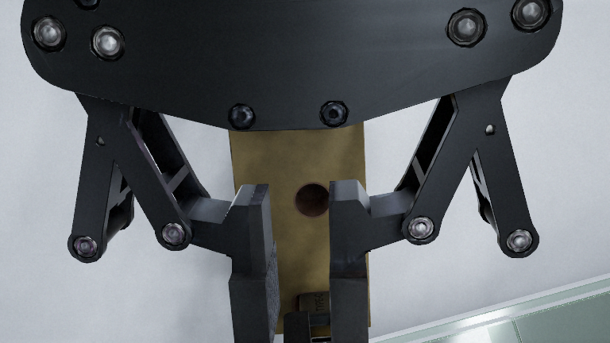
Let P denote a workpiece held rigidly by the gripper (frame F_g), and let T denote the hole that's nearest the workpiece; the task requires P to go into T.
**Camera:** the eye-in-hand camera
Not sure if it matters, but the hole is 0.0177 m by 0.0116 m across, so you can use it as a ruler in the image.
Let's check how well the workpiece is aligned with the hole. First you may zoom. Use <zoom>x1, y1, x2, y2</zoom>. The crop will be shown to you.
<zoom>260, 223, 380, 343</zoom>
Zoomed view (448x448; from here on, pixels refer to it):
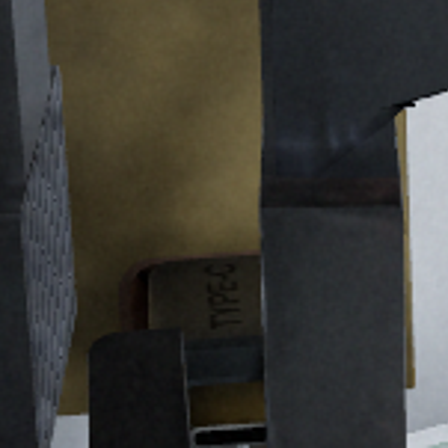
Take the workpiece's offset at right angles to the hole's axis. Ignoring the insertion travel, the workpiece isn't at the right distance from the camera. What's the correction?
Move it farther from the camera.
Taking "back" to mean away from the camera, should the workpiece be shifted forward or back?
back
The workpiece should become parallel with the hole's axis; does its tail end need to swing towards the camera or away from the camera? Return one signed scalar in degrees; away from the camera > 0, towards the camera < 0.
5.0
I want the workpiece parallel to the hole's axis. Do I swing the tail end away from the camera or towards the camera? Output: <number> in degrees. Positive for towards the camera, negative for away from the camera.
-5.0
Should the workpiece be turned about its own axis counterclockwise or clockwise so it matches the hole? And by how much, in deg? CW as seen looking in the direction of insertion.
0.2° counterclockwise
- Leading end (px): (220, 292)
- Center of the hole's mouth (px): (224, 313)
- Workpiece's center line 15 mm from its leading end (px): (229, 370)
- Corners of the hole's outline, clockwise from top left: (126, 266), (315, 251), (321, 360), (135, 374)
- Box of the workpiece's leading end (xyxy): [146, 251, 293, 333]
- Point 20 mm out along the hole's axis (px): (239, 440)
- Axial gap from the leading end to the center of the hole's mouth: 1.6 mm
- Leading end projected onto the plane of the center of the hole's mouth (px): (219, 283)
